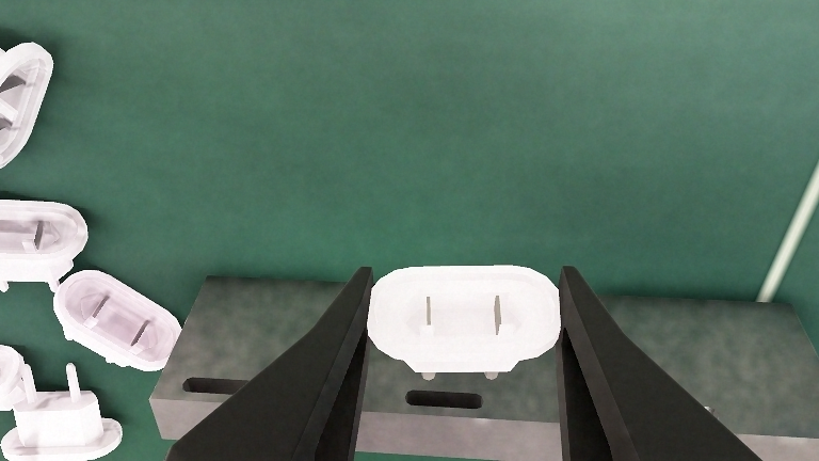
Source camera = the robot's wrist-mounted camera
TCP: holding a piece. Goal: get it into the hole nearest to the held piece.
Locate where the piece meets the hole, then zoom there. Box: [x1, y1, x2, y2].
[320, 171, 610, 461]
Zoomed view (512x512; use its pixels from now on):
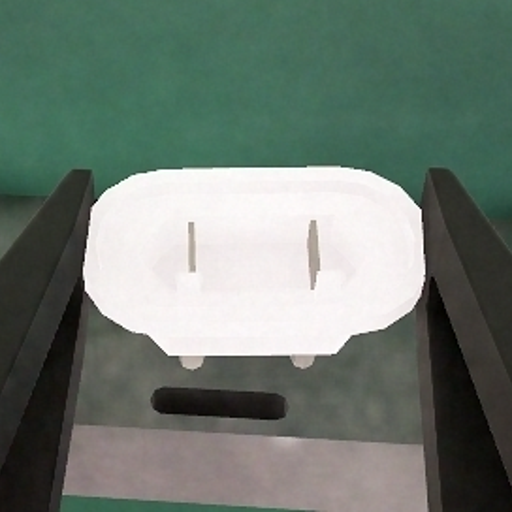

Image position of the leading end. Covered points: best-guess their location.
(246, 361)

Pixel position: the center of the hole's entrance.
(219, 403)

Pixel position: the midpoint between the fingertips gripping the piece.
(256, 199)

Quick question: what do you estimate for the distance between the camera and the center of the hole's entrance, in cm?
22.0 cm

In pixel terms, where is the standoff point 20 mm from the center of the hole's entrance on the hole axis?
(222, 320)

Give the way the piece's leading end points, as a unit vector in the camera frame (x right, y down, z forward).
[0.03, 0.58, 0.82]

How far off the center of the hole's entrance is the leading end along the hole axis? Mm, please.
13.5 mm

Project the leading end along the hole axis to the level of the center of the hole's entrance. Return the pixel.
(243, 416)

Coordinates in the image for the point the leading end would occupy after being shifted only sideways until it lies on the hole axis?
(221, 348)

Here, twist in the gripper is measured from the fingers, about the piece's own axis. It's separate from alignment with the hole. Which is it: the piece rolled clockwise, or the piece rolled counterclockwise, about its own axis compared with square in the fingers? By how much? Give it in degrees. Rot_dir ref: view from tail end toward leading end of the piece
counterclockwise, 4 degrees

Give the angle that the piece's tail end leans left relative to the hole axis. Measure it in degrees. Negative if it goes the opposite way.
0

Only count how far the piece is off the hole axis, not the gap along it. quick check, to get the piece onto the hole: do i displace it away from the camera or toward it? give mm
away from the camera, 2.4 mm

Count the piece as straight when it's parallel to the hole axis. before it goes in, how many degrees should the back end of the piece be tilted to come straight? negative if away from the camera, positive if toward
-18°

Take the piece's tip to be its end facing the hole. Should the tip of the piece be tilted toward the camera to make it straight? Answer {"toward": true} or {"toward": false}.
{"toward": true}

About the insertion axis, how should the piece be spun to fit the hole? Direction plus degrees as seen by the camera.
CW 4°

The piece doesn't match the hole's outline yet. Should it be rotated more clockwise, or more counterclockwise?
It should be rotated more clockwise.

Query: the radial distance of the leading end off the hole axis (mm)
4.8 mm

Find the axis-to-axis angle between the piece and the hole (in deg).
18 degrees
